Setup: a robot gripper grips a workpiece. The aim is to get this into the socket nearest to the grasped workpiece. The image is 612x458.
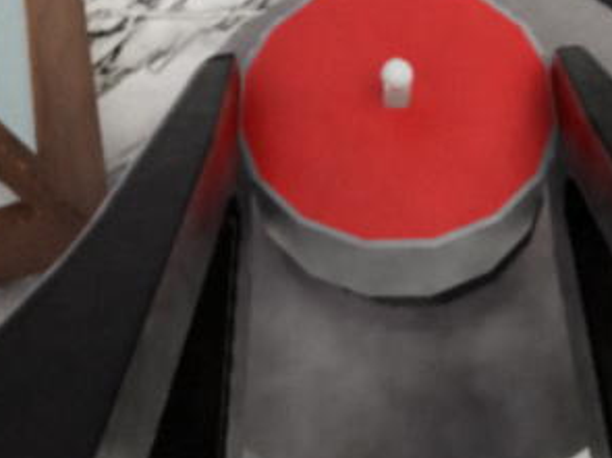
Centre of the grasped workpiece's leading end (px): (398, 156)
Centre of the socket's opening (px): (415, 180)
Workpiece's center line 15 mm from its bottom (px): (397, 92)
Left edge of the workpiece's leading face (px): (250, 190)
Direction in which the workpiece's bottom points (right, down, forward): [0.00, 0.57, 0.82]
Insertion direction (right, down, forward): [0.14, 0.52, 0.84]
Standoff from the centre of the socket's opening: 22 mm
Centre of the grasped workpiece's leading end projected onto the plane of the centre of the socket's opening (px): (418, 221)
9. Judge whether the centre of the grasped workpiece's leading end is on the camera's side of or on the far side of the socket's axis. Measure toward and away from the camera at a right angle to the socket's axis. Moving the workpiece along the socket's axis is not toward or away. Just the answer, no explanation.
Camera's side
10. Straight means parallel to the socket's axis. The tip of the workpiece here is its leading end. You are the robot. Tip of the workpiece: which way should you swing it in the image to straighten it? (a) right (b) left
a
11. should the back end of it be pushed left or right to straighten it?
left
